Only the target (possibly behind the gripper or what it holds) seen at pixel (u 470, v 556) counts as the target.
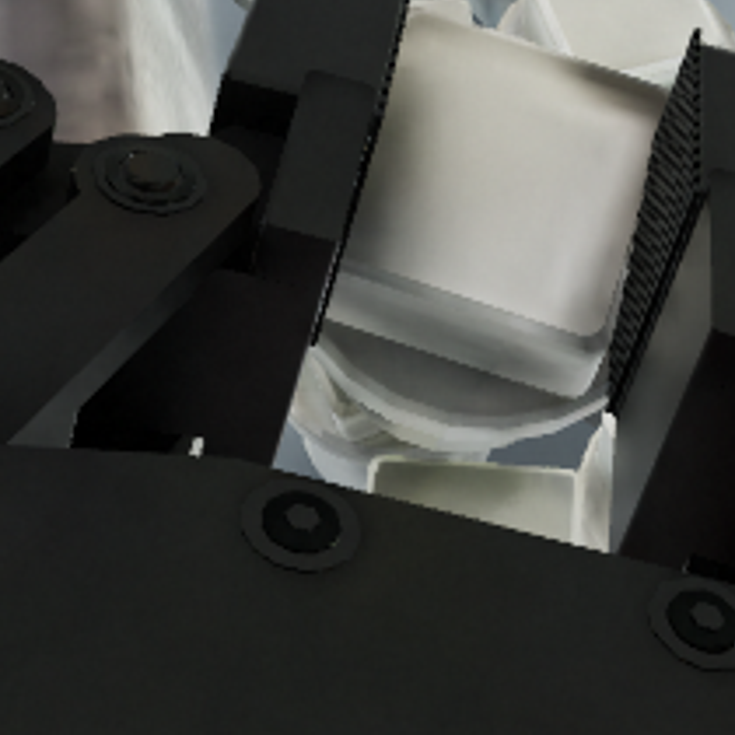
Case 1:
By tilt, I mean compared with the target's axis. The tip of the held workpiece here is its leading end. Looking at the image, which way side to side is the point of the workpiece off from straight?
Left

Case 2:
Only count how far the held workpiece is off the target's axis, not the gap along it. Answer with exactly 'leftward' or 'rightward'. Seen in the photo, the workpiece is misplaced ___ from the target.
leftward

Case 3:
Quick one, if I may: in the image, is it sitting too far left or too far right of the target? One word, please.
left

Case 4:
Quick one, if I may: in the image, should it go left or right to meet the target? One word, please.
right

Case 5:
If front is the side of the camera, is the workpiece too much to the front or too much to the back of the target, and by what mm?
Too much to the back, 4.6 mm.

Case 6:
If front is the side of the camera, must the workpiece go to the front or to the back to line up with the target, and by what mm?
To the front, 4.6 mm.

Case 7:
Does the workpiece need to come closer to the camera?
Yes.

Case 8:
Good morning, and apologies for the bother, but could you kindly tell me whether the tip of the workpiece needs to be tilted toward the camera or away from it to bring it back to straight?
Toward
